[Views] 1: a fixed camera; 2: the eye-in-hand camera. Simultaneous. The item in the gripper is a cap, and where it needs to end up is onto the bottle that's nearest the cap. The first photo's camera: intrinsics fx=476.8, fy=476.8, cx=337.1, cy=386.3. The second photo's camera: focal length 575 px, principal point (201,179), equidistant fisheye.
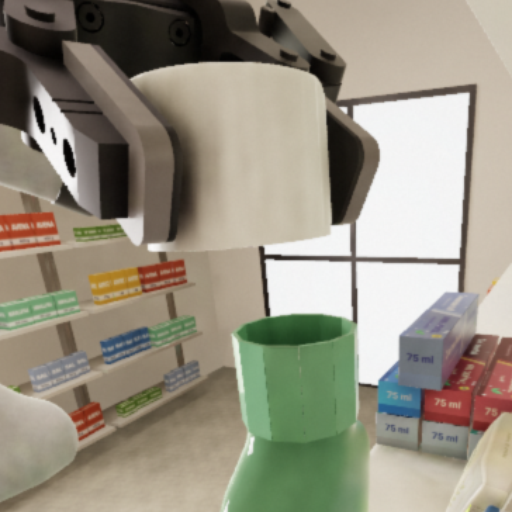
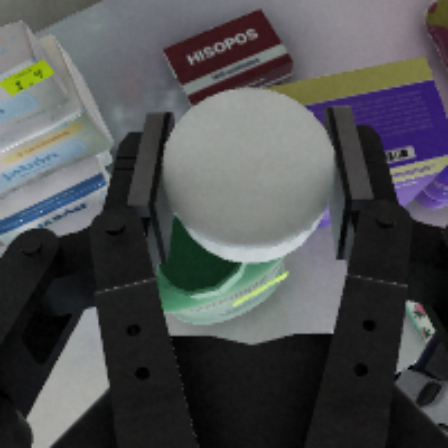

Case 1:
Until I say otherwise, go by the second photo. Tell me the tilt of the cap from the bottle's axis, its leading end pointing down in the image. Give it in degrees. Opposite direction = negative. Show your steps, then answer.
Leading end at (250,192)
30 mm back along its center line: (250,169)
If it were straight, that would be at (249,165)
The difference has a component of 3.9 px down in the image
At about 4.0 px/mm, that's 3.9 / 4.0 = 1.0 mm
Its top leans asin(1.0 / 30) = 2° that way, so its leading end points up in the image
Answer: -2

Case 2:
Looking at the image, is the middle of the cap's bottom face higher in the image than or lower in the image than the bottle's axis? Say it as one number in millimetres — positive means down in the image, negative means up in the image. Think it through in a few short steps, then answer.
Leading end at (250,192), bottle at (192,240)
Gap along the axis ≈ 27.4 mm
Pushed straight on, it lands at (251,210)
Its miss has a component of 29.3 px up in the image
Scale that way ≈ 2.92 px/mm
Offset = 29.3 / 2.92 = 10.0 mm
Answer: -10.0

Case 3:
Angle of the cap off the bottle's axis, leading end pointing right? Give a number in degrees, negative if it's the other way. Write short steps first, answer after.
Leading end at (250,192)
30 mm back along its center line: (250,169)
If it were straight, that would be at (249,165)
The difference has a component of 1.0 px right
At about 4.14 px/mm, that's 1.0 / 4.14 = 0.2 mm
Its top leans asin(0.2 / 30) = 0° that way
Answer: 0
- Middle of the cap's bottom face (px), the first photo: (243,241)
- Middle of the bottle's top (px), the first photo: (294,328)
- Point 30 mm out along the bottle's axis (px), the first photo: (287,223)
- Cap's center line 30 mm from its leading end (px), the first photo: (224,97)
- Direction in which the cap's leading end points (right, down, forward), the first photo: [0.06, 0.93, 0.36]
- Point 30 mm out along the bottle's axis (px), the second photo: (180,226)
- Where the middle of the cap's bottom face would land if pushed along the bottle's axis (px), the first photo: (255,350)
